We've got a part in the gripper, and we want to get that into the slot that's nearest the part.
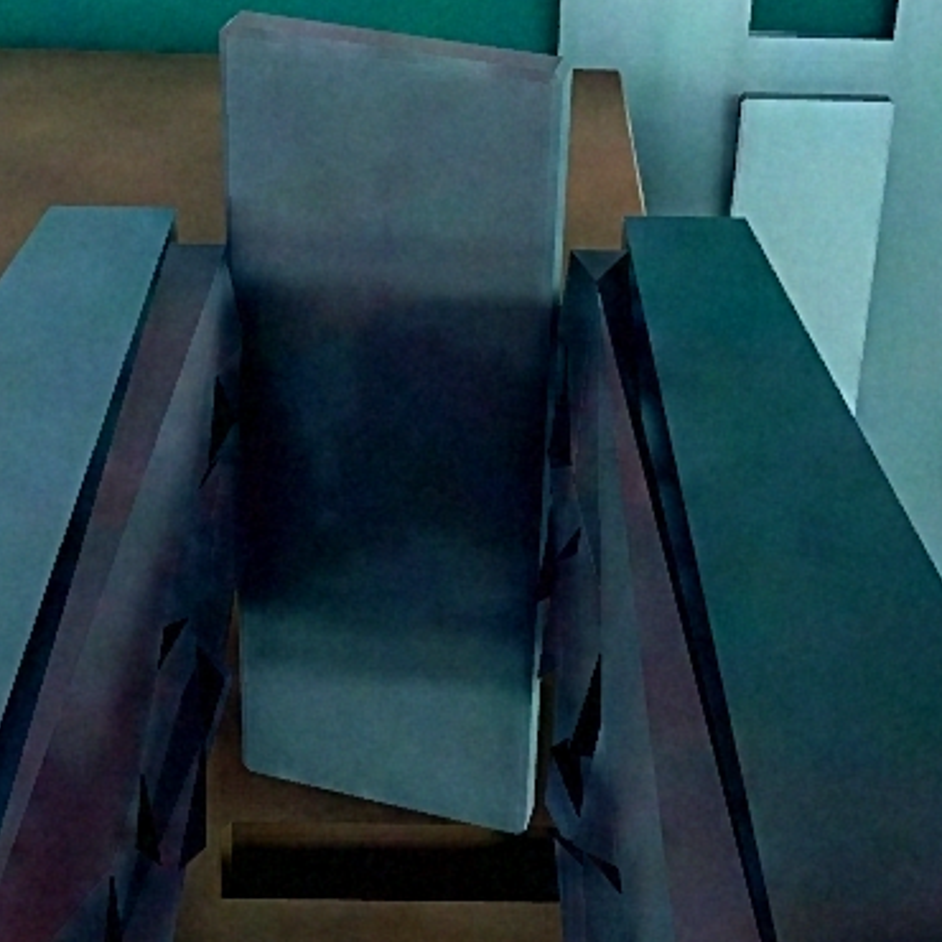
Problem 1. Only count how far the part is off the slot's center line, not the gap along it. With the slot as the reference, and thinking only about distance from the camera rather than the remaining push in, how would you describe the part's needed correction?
Closer to the camera
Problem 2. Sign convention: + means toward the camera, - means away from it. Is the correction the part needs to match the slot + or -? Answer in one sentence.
The correction is +.
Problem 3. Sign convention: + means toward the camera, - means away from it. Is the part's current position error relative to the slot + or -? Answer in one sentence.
The error is -.
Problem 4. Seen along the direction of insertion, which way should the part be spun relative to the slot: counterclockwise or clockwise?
It should be spun counterclockwise.
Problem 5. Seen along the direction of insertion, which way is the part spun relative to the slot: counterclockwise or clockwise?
It's spun clockwise.
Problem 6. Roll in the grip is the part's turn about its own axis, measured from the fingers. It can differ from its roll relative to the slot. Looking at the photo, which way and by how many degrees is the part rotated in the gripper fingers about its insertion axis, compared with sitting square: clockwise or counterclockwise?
clockwise, 17°
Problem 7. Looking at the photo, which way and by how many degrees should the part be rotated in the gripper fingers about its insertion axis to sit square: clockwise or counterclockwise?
counterclockwise, 17°
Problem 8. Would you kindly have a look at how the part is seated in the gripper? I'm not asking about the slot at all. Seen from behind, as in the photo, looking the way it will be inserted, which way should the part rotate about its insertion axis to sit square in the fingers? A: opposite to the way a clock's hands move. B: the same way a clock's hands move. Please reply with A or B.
A
